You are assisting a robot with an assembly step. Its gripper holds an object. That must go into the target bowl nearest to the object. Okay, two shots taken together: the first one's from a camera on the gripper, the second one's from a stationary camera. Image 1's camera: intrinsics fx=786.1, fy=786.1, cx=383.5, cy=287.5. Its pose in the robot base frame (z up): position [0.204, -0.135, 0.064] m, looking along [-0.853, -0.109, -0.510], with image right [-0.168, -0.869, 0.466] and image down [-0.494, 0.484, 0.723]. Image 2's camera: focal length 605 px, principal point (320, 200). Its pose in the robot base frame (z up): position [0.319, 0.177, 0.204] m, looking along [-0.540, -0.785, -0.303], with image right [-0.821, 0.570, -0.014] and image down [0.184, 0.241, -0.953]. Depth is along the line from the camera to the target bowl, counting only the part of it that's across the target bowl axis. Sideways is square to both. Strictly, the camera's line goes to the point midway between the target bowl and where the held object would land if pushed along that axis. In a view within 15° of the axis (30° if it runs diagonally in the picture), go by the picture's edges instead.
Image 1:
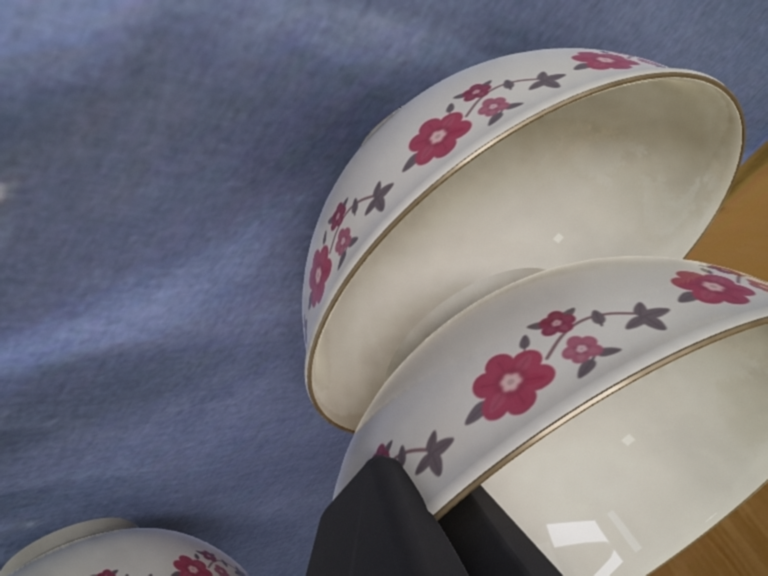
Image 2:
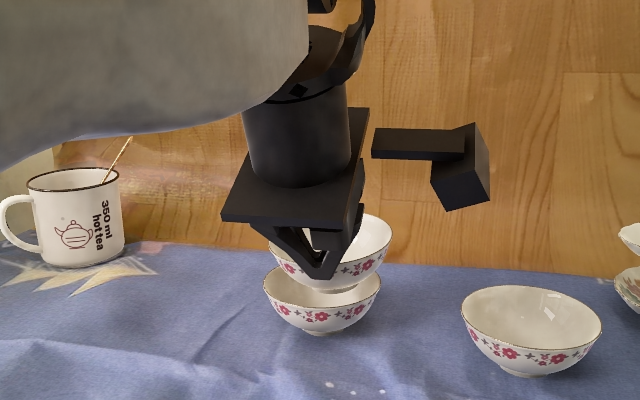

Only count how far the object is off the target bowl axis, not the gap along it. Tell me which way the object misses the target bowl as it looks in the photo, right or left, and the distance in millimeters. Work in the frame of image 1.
Left, 15 millimeters

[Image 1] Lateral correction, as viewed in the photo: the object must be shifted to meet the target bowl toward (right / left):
Right

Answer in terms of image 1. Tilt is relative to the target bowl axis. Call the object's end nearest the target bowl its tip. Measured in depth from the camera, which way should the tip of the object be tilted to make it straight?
Toward the camera

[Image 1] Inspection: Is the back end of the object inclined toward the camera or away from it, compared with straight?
The back end is inclined 6° toward the camera.
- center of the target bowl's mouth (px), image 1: (534, 285)
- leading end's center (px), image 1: (479, 347)
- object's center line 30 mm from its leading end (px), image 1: (577, 485)
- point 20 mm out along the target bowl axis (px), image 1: (601, 370)
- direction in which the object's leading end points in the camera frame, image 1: [-0.44, -0.67, 0.60]
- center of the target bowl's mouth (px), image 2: (321, 280)
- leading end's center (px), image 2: (334, 281)
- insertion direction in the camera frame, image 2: [0.01, 0.95, 0.30]
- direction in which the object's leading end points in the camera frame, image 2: [0.09, 0.93, 0.36]
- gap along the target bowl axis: 0.5 cm
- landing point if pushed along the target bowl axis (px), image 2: (334, 286)
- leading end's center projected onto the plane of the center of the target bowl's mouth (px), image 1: (466, 328)
